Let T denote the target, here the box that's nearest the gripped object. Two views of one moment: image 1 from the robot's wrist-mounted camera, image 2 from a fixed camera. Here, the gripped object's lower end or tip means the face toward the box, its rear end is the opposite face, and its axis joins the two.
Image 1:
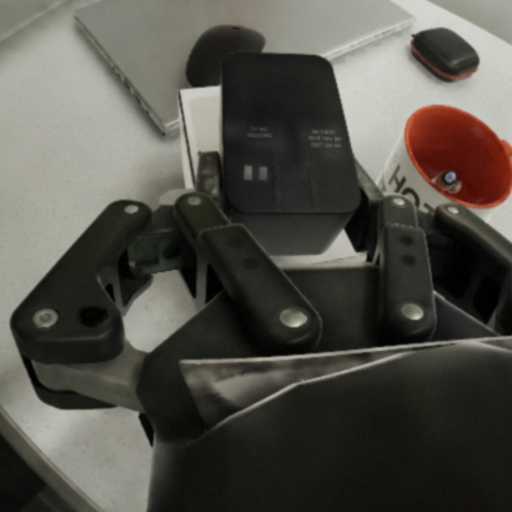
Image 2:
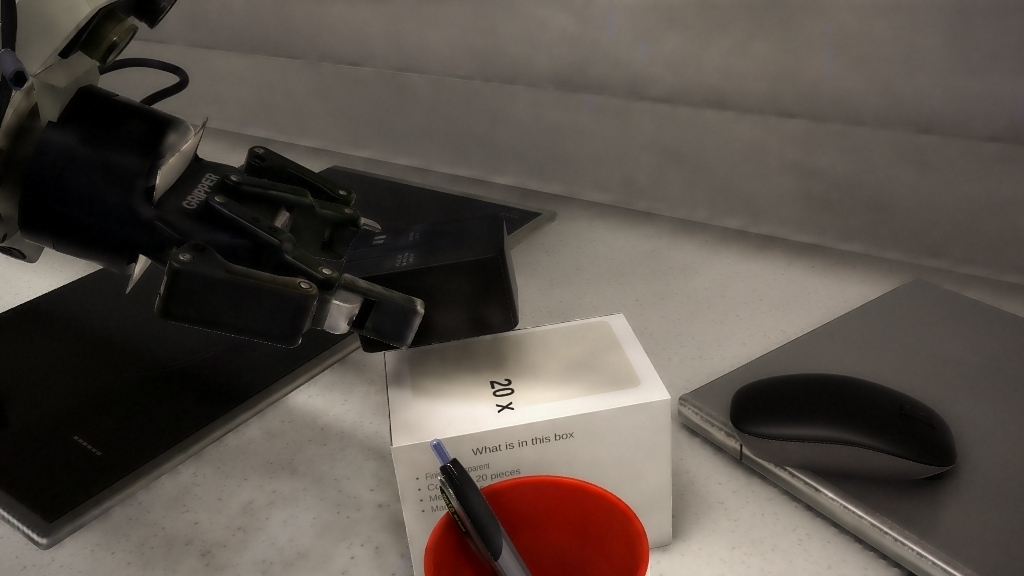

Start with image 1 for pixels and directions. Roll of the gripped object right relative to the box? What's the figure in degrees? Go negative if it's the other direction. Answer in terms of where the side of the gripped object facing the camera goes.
-10
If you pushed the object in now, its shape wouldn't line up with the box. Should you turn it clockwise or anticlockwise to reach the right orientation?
Turn it anticlockwise.
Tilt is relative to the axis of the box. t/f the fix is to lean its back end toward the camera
false
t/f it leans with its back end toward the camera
true
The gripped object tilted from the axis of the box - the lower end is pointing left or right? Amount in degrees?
left, 1 degree
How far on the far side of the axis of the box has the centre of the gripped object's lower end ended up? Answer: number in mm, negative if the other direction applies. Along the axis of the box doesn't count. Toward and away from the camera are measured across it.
-33.8
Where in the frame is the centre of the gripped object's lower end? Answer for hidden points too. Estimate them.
(272,176)
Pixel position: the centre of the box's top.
(265,161)
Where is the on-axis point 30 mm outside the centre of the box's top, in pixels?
(272,124)
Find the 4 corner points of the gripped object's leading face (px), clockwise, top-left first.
(218,110), (312,112), (332,255), (218,256)
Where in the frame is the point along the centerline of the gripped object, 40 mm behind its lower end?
(286,121)
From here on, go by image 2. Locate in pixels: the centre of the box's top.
(517,372)
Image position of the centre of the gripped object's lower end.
(442,318)
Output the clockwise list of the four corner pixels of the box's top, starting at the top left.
(381,350), (622,310), (674,397), (390,447)
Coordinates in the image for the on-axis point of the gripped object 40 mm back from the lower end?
(423,244)
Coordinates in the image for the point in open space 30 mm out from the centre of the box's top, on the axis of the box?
(512,319)
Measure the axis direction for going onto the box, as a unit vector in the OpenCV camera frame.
[0.08, 0.88, 0.46]
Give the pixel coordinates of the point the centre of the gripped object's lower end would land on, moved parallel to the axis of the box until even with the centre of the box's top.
(449,373)
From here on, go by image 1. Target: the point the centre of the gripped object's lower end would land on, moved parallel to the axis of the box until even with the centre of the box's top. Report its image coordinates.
(263,213)
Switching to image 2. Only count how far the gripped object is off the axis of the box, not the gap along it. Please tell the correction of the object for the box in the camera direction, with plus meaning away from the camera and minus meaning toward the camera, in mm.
-6.2 mm
